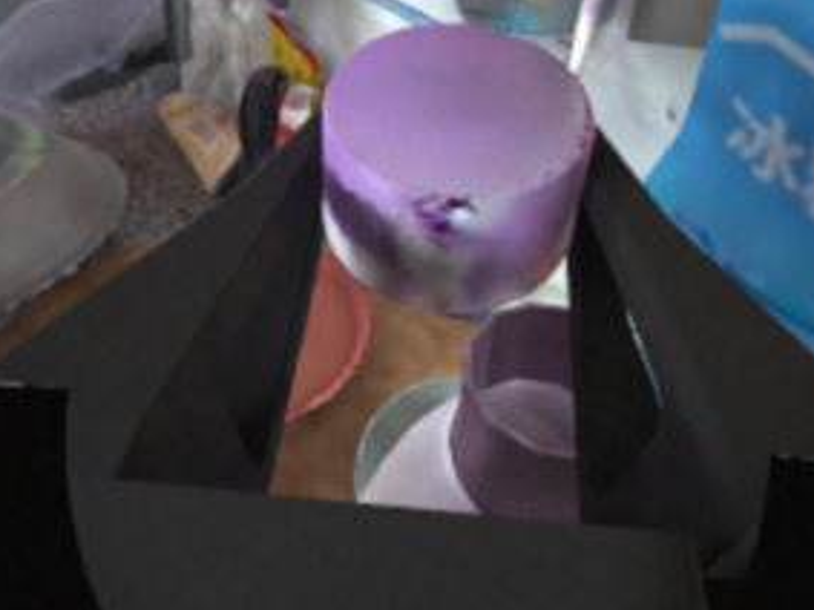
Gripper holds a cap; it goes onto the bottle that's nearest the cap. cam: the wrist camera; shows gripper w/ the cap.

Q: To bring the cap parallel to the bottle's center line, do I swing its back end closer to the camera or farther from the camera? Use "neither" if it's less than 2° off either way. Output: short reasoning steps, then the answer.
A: If it were straight, the cap would be seen about 56° from end-on
It's seen about 41° from end-on
Its back end leans 56 - 41 = 15° closer to the camera, so its lower end points farther from the camera
Answer: Farther
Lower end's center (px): (448, 202)
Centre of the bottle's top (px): (558, 370)
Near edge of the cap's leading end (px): (418, 310)
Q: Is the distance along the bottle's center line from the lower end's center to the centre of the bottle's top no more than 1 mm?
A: No
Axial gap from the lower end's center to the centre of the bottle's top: 40.6 mm
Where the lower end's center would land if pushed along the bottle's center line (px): (433, 354)
